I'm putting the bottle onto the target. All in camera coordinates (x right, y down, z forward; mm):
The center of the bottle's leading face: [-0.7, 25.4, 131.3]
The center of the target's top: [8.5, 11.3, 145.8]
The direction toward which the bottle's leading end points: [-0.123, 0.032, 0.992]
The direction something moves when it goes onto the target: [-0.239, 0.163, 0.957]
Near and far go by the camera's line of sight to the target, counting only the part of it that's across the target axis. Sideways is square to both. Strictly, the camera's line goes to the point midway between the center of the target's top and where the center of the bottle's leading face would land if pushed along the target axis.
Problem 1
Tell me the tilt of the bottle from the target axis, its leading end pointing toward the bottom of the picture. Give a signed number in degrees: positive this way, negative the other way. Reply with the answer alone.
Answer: -7
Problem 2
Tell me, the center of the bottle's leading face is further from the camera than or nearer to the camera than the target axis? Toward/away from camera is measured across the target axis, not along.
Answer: Nearer
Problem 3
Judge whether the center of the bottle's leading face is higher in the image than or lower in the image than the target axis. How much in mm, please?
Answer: 14.5 mm lower
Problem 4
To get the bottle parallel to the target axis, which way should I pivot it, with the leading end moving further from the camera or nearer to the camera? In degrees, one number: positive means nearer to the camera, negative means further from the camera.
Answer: +8
